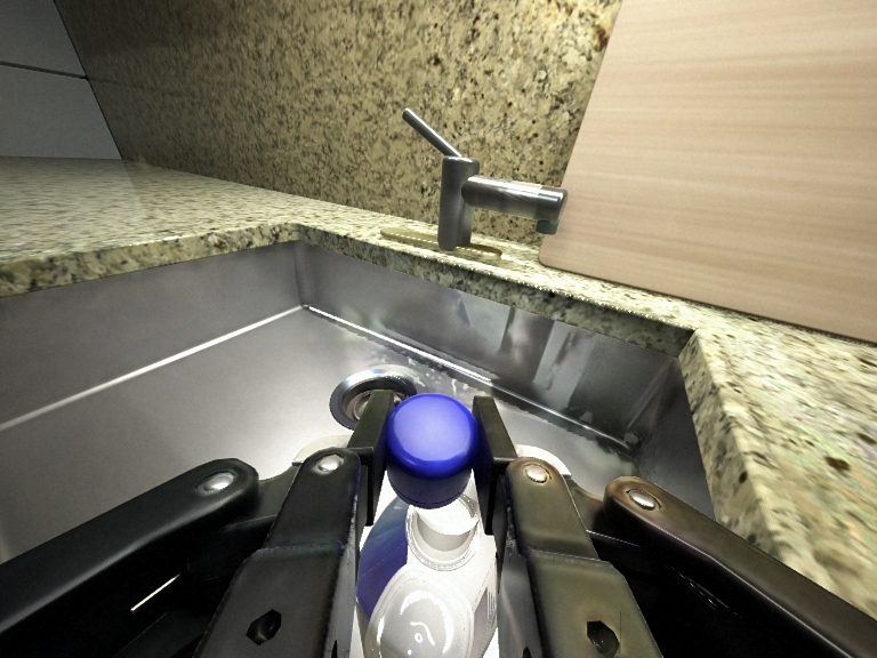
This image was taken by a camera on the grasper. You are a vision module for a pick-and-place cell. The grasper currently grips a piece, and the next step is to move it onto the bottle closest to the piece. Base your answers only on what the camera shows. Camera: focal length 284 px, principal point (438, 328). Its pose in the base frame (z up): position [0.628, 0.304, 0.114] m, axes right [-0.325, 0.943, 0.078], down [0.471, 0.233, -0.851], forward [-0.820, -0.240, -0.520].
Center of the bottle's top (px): (448, 495)
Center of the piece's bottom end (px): (429, 463)
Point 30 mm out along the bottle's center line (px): (458, 442)
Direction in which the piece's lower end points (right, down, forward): [-0.07, 0.81, 0.58]
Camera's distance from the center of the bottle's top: 12.0 cm
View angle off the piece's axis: 29 deg
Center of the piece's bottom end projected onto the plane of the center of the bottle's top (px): (427, 482)
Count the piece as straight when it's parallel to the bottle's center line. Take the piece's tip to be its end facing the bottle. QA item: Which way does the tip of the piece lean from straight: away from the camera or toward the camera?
The tip leans 4° away from the camera.
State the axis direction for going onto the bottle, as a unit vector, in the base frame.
[0.00, 0.00, -1.00]
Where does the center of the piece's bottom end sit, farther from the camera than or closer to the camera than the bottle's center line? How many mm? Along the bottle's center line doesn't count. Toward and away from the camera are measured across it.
3.3 mm farther
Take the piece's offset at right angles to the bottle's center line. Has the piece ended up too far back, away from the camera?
Yes
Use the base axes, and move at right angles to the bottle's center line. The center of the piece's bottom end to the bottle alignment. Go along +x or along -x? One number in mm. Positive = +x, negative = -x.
1.5
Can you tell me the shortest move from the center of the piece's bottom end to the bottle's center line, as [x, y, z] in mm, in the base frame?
[1.5, 9.0, 0.0]
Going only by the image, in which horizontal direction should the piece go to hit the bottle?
Rightward
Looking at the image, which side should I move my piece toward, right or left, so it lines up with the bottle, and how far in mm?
Right, 8.6 mm
